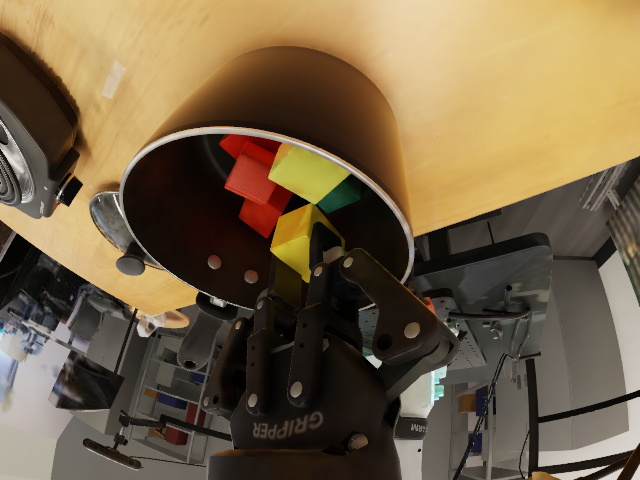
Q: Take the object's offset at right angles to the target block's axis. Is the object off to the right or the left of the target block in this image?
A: The left
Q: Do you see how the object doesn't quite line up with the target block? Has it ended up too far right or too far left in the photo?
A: It's ended up too far left.
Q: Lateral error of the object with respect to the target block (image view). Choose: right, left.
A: Left
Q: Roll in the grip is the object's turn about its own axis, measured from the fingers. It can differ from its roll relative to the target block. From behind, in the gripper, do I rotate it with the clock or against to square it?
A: against
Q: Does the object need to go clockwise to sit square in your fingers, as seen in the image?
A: No
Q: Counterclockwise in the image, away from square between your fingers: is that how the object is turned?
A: No
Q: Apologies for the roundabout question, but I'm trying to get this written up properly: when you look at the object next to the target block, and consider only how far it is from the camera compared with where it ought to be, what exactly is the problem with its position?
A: It's too far from the camera
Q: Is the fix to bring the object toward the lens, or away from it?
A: Toward the lens, 7 mm.
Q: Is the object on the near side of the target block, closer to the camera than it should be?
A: No
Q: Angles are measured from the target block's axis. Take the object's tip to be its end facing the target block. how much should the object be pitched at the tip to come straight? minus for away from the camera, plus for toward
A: +6°
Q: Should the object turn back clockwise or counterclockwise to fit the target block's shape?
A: counterclockwise
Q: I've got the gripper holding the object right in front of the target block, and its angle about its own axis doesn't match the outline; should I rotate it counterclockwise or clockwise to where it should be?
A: Rotate it 5° counterclockwise.
